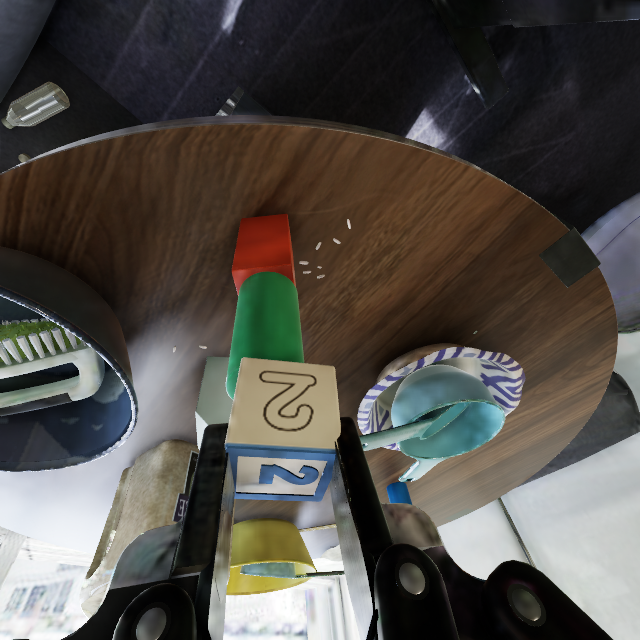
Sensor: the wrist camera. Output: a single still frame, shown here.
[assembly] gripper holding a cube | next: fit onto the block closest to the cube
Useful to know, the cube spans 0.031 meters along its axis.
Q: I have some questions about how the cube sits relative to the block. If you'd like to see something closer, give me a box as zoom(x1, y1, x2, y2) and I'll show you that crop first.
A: zoom(160, 300, 390, 530)
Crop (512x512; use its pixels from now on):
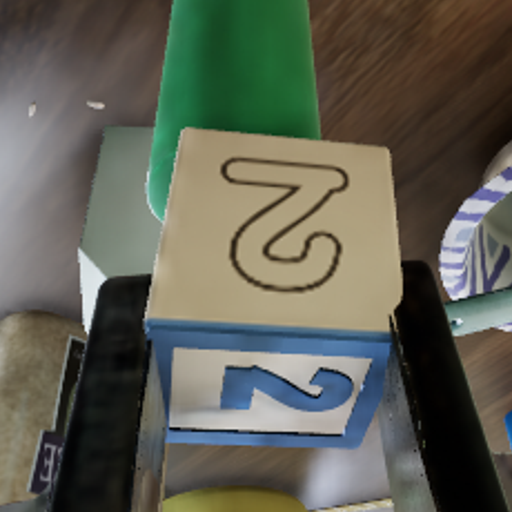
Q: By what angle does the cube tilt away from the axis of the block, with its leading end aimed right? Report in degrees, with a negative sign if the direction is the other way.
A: 4
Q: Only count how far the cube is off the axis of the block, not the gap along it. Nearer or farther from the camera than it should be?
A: nearer
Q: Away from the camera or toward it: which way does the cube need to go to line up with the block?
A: away
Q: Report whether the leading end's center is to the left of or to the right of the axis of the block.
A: Right
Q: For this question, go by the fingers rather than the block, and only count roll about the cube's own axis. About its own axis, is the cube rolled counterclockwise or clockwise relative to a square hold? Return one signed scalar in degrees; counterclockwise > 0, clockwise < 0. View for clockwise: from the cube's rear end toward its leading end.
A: -6
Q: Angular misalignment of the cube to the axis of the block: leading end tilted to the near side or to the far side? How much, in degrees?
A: 0°
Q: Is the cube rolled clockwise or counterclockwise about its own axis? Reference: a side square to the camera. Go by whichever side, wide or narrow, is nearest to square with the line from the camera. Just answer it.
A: Clockwise
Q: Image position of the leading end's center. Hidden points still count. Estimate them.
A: [276, 199]
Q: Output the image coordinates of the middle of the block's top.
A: [237, 199]
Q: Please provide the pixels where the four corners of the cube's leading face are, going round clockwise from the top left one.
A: [181, 123], [390, 144], [353, 261], [175, 248]
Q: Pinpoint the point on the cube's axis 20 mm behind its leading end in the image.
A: [269, 316]
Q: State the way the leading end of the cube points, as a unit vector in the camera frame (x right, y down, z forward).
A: [-0.04, -0.64, 0.77]
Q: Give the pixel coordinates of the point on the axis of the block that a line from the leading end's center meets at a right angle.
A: [237, 211]
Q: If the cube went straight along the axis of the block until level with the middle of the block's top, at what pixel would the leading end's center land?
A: [275, 188]
